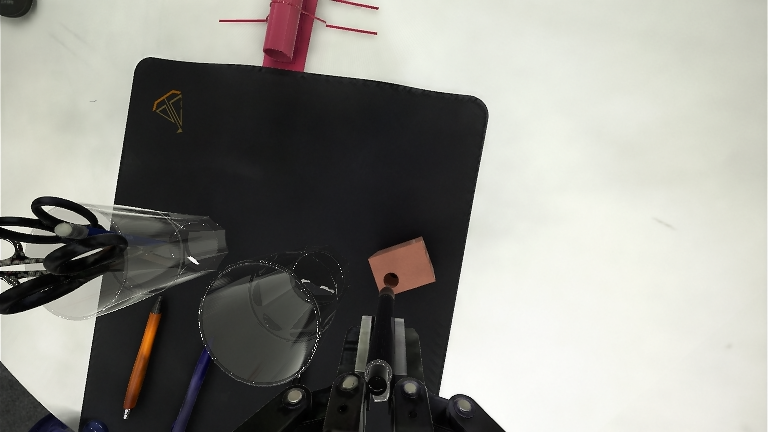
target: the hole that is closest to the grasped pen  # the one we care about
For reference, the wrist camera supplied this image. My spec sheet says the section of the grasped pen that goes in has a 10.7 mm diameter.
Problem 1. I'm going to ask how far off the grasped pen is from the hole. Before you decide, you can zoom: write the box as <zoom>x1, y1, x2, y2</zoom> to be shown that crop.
<zoom>350, 230, 450, 330</zoom>
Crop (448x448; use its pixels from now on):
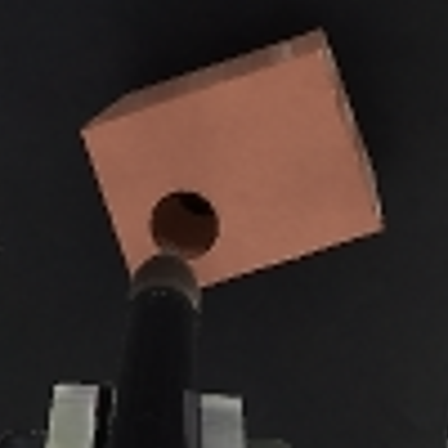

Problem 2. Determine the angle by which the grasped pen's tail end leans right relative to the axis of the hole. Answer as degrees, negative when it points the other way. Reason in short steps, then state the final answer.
Leading end at [168, 257]
50 mm back along its center line: [158, 350]
If it were straight, that would be at [124, 342]
The difference has a component of 34.1 px right
At about 7.49 px/mm, that's 34.1 / 7.49 = 4.6 mm
Its tail end leans asin(4.6 / 50) = 5° that way, so its leading end points left
Final answer: 5

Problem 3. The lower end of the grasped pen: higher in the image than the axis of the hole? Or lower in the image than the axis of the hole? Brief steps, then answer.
Leading end at [168, 257], hole at [184, 225]
Gap along the axis ≈ 6.9 mm
Pushed straight in, it lands at [172, 248]
Its miss has a component of 23.8 px down in the image
Scale that way ≈ 5.79 px/mm
Offset = 23.8 / 5.79 = 4.1 mm
Final answer: Lower
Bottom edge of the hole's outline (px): [184, 260]
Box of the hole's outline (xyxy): [149, 190, 218, 260]
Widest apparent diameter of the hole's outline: 70 px
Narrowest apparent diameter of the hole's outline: 68 px
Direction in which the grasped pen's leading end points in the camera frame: [0.04, -0.02, 1.00]
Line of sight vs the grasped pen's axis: 14°
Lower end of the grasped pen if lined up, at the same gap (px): [179, 233]
